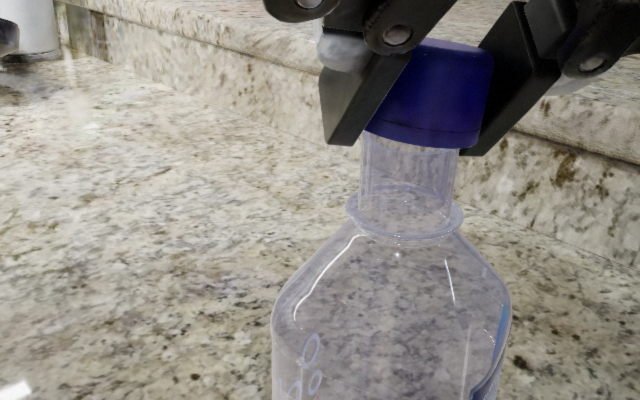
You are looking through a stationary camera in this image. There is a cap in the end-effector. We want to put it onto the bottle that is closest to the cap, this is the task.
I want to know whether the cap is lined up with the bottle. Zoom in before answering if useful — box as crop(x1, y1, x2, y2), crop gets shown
crop(330, 20, 510, 200)
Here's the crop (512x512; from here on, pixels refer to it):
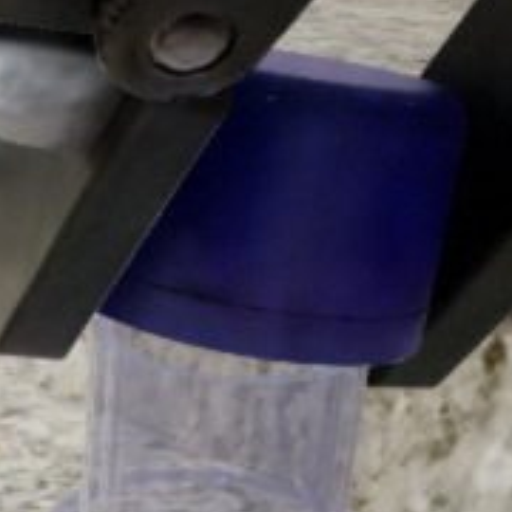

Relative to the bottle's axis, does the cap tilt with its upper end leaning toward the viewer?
no

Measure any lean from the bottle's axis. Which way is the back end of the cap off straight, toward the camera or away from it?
Away from the camera, by 5°.

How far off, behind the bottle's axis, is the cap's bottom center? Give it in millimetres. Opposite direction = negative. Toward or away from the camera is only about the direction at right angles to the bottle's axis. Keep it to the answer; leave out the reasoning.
-3

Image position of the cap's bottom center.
(241, 314)

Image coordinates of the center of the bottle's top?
(229, 333)

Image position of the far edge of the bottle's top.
(234, 292)

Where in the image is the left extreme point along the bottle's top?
(90, 322)

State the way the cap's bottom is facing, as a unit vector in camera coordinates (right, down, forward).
[-0.14, 0.93, 0.35]

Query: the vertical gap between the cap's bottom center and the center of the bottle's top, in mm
3

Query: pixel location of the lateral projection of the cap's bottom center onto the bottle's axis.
(232, 304)

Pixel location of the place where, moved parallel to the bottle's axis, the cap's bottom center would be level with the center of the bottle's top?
(238, 343)

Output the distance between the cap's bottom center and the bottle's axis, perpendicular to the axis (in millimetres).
3
